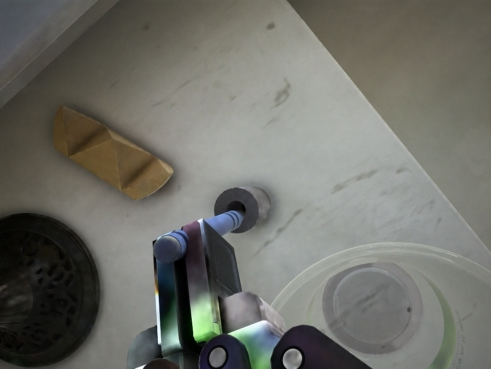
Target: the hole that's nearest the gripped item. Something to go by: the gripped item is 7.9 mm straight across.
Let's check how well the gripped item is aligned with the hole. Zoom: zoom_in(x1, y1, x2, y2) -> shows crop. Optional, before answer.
zoom_in(180, 170, 280, 270)
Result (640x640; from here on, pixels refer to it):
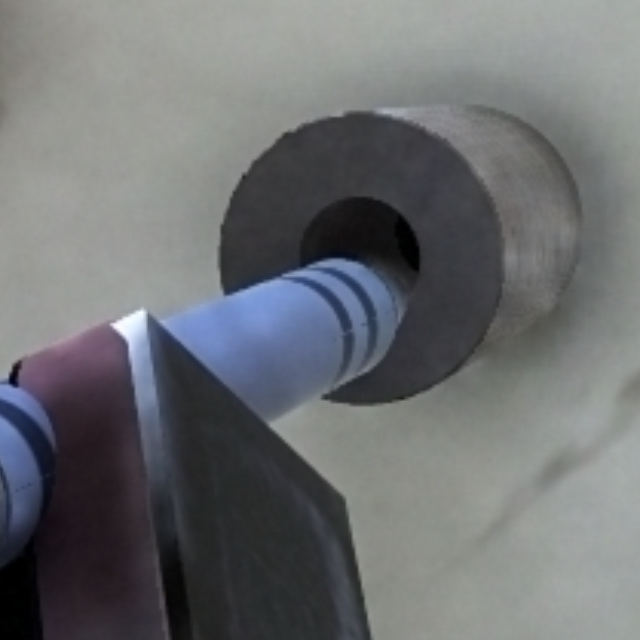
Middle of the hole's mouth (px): [359, 258]
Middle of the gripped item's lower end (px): [384, 297]
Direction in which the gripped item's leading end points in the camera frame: [0.24, -0.04, 0.97]
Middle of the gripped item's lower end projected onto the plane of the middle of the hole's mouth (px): [403, 290]
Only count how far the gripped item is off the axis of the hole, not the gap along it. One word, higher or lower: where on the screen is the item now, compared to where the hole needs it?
lower
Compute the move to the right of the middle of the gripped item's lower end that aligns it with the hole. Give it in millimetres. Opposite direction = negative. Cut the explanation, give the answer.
-3.3
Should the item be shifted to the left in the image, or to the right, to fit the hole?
It should be shifted to the left.
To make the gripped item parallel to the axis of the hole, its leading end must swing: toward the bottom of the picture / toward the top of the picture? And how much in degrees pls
Down, 2°
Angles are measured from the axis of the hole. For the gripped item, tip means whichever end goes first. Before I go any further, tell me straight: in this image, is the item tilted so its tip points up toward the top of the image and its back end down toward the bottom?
Yes
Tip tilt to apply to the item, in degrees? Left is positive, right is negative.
+4°
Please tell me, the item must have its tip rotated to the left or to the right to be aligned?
To the left.
